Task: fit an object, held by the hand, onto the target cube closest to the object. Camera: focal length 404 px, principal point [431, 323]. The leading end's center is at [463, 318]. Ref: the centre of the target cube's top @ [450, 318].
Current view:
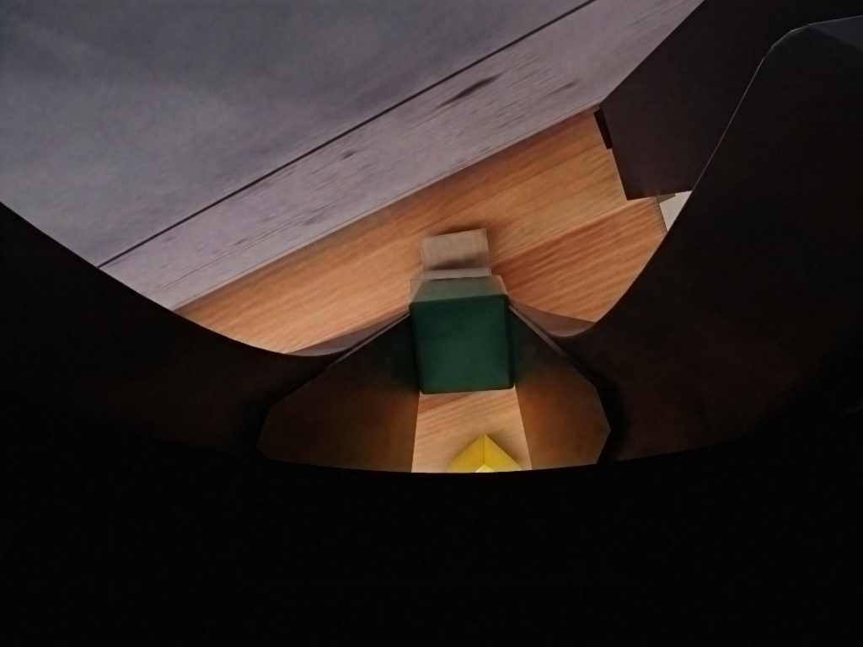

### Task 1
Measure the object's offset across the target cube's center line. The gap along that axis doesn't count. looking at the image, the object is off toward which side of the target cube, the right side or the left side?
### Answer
the right side

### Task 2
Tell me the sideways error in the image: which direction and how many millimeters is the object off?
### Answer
Right, 4.9 mm

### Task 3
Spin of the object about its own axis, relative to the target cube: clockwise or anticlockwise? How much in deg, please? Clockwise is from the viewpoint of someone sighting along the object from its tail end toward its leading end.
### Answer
Anticlockwise, 2 degrees

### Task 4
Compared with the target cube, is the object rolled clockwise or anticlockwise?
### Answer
Anticlockwise

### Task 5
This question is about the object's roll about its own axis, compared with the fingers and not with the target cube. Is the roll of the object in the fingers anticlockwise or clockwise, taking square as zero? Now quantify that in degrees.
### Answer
0 degrees

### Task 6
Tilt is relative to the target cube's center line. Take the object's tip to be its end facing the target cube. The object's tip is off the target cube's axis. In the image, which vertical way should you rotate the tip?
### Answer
Down

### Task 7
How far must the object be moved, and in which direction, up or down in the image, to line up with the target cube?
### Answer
1.1 mm down

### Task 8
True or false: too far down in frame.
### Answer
False
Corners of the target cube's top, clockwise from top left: [408, 279], [488, 275], [490, 356], [415, 358]
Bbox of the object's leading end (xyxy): [418, 273, 506, 359]
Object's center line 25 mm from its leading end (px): [462, 344]
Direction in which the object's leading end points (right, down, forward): [0.08, -0.32, 0.94]
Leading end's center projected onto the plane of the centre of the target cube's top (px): [463, 315]
